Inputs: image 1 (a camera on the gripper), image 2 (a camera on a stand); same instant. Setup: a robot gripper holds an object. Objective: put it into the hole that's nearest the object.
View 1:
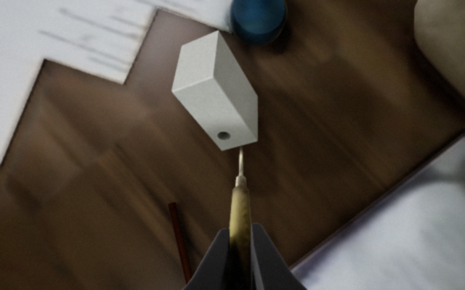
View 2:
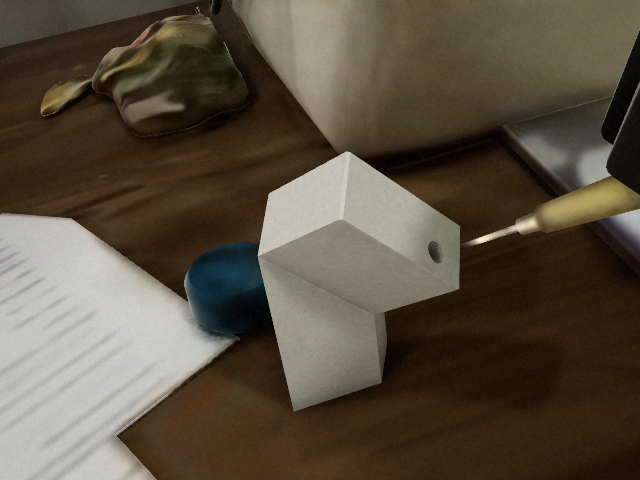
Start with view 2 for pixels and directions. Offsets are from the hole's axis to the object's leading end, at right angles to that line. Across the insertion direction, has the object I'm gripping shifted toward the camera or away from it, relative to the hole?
It has shifted away from the camera.
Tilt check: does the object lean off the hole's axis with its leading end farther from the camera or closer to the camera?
closer
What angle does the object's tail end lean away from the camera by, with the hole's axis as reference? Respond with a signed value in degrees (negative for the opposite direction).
2
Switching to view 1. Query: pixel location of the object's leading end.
[241, 145]
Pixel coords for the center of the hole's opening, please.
[223, 135]
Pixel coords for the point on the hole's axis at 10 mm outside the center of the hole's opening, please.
[222, 154]
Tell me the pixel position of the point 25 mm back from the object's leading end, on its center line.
[241, 196]
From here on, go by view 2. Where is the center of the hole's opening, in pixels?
[435, 252]
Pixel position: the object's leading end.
[459, 247]
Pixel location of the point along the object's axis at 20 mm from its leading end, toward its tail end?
[533, 222]
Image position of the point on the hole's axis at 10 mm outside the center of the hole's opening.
[470, 239]
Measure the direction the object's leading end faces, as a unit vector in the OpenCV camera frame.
[-0.70, 0.29, 0.65]
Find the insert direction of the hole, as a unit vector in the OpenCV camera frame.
[-0.67, 0.29, 0.68]
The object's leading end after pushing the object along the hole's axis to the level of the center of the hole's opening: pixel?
[456, 248]
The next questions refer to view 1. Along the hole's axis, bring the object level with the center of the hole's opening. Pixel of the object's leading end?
[241, 143]
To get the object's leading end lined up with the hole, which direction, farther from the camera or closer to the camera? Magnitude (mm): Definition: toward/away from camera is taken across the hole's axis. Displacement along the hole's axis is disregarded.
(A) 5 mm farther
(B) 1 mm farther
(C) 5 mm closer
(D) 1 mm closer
C
